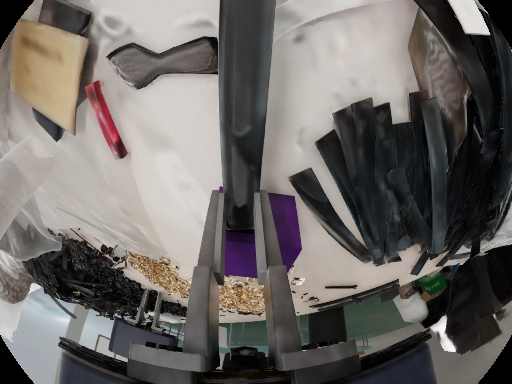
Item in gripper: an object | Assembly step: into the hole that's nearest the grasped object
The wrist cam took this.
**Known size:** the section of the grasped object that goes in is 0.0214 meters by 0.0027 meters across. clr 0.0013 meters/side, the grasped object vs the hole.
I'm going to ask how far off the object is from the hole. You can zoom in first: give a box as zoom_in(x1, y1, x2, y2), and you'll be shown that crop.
zoom_in(180, 140, 310, 270)
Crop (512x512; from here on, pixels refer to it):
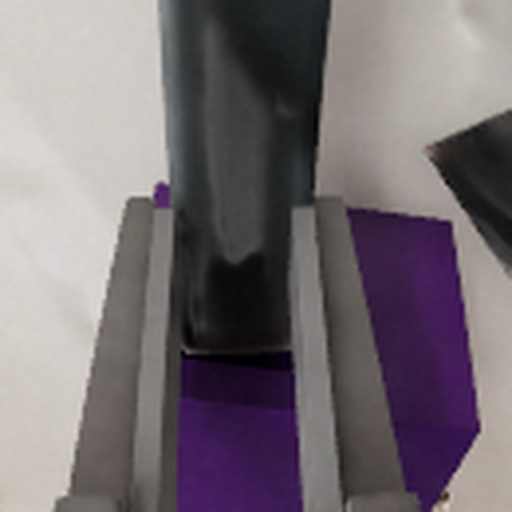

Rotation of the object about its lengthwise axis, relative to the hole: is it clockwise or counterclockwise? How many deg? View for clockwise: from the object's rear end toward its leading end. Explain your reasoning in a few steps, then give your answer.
Across its leading end, its midline runs from [182, 348] to [299, 345]
Matched to the hole, that would run from [182, 342] to [300, 351]
So it's rolled about 7° counterclockwise
Final answer: 7° counterclockwise

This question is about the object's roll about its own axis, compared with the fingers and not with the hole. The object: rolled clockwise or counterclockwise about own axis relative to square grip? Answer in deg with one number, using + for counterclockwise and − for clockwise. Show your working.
Across its leading end, its midline runs from [182, 348] to [299, 345]
Square in the fingers, that would run from [182, 347] to [300, 346]
So it's rolled about 2° counterclockwise
Final answer: 2

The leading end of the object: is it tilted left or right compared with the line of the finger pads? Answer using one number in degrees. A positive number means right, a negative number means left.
-1

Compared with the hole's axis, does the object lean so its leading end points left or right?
Right

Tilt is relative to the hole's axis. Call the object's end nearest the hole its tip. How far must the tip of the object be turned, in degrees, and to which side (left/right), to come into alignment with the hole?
5 degrees, left

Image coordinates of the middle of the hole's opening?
[239, 354]

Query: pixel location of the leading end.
[241, 347]

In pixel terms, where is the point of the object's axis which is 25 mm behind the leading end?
[241, 252]

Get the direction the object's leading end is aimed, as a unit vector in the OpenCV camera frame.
[-0.06, 0.73, 0.68]

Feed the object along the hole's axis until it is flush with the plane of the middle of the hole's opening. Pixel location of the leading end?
[240, 351]

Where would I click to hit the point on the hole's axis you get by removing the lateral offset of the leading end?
[239, 349]

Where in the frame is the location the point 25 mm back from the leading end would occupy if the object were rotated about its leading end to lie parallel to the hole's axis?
[255, 250]
